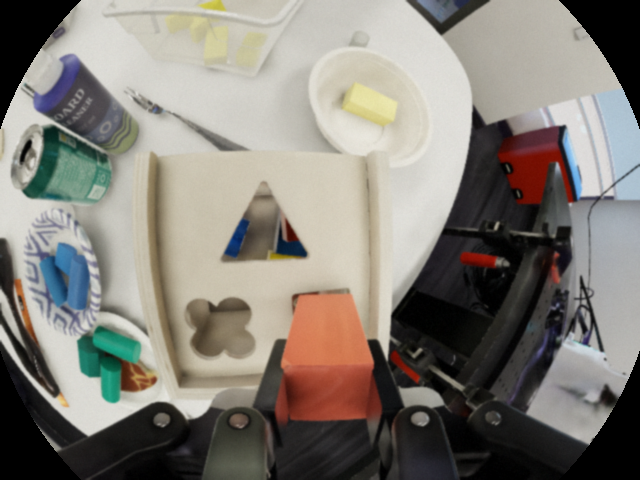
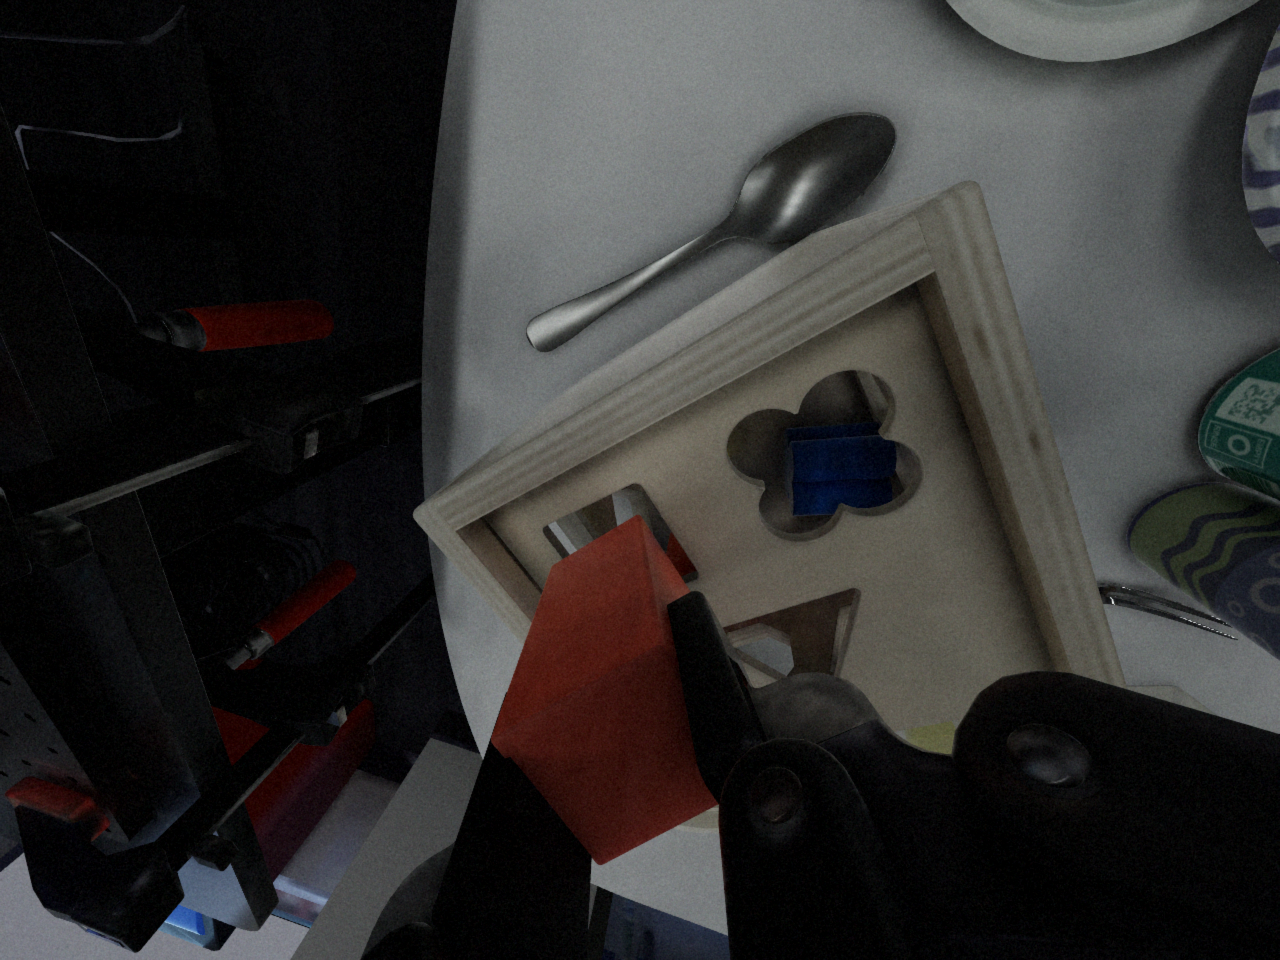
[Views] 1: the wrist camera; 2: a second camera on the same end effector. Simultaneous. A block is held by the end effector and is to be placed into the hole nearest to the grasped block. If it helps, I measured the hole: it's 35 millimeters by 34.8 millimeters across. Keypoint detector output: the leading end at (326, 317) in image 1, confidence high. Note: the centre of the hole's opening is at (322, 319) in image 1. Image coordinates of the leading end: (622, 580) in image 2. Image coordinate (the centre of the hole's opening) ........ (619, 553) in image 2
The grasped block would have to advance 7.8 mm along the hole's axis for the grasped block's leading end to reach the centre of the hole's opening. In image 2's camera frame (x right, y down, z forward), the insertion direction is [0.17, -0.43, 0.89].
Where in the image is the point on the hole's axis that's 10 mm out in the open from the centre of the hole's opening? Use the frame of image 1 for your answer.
(328, 325)
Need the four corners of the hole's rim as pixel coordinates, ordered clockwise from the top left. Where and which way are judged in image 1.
(291, 294), (349, 287), (349, 339), (295, 348)
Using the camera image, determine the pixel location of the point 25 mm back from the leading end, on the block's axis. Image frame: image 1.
(327, 342)
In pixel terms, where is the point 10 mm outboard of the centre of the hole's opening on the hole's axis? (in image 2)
(612, 574)
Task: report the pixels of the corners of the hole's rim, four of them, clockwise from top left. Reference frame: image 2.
(539, 528), (638, 480), (701, 577), (604, 613)
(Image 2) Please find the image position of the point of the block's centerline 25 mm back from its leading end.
(623, 630)
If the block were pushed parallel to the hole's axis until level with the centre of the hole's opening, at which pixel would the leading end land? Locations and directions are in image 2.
(628, 563)
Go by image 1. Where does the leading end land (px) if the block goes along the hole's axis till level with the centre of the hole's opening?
(322, 312)
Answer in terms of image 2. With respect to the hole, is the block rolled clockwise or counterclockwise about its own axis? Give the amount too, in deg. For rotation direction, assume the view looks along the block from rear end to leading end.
1° counterclockwise
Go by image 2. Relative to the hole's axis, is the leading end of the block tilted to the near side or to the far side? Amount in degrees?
16° to the far side
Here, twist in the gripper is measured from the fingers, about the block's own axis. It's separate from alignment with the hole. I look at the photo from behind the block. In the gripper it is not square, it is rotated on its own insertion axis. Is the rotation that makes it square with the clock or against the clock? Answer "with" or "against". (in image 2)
with
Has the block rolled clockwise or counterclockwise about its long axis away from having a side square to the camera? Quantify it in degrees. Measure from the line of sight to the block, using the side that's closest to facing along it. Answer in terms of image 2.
32° counterclockwise
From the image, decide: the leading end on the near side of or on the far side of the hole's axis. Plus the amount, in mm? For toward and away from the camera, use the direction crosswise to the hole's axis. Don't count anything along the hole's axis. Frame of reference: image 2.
2.6 mm to the far side
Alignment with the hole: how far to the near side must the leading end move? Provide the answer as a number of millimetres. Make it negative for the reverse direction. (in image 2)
2.6
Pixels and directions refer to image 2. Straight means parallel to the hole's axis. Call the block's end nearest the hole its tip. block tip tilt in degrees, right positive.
-8
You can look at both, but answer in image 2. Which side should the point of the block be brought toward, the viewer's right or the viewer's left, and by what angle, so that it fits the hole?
The viewer's right, 8°
